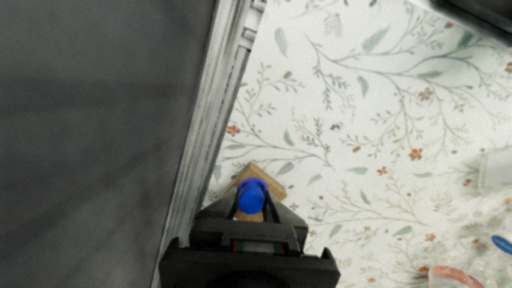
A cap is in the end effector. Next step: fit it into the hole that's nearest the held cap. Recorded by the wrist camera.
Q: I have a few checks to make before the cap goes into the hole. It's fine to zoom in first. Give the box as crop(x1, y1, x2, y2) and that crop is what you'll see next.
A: crop(210, 140, 310, 240)
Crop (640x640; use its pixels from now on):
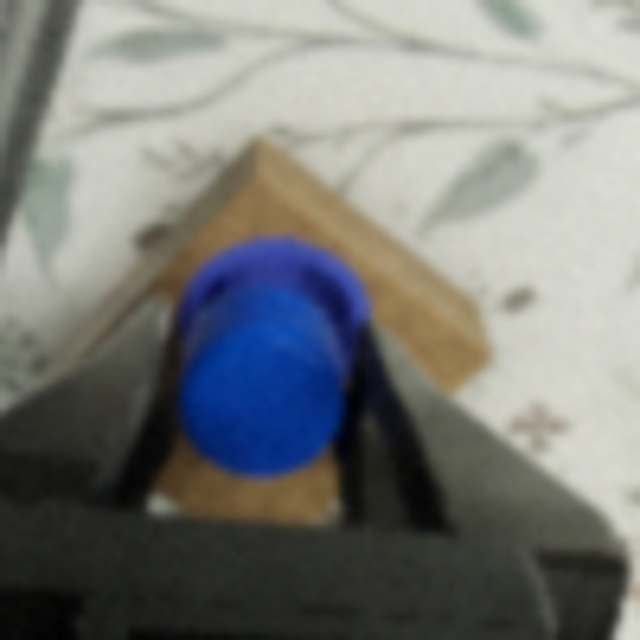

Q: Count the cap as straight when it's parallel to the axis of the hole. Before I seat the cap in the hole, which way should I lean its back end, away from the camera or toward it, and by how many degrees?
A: Away from the camera, by 6 degrees.

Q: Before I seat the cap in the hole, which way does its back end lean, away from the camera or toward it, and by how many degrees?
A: Toward the camera, by 6 degrees.

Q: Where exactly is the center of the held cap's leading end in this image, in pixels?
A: (261, 356)

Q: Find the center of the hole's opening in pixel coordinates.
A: (275, 323)

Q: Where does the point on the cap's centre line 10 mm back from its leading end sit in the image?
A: (261, 385)

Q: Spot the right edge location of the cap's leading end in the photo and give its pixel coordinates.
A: (339, 358)

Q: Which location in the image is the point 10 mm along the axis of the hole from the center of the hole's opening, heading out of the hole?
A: (274, 354)

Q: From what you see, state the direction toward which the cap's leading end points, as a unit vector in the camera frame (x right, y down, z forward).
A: [-0.02, -0.20, 0.98]

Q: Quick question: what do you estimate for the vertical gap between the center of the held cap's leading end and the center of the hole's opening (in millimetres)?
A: 12

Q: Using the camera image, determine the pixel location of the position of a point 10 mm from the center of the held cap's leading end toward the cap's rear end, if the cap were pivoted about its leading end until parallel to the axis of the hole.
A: (260, 391)

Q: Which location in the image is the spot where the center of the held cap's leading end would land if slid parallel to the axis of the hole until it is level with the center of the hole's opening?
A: (263, 321)
